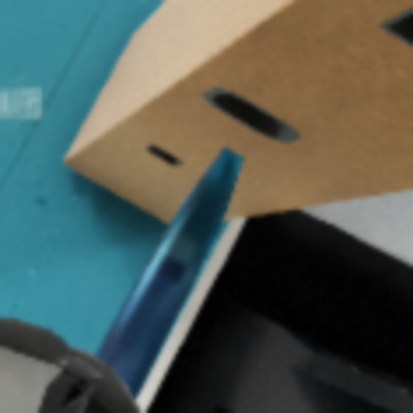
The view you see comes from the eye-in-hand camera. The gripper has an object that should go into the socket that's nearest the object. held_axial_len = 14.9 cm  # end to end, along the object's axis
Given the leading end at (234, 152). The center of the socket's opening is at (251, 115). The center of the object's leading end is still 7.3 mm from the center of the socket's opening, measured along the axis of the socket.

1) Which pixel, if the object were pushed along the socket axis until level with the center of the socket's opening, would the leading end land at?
(255, 111)
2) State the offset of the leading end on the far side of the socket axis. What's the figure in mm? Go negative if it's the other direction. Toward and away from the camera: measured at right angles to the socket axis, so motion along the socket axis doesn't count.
-2.8
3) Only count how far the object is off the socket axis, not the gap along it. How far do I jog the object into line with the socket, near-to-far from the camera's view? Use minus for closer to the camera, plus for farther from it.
+2.8 mm
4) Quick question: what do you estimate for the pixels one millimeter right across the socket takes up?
6.5
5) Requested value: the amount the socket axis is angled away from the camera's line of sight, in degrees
72 degrees
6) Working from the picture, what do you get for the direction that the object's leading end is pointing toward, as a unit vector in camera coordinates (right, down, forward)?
[0.48, -0.87, 0.09]
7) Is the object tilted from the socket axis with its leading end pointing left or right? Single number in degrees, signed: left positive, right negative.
0
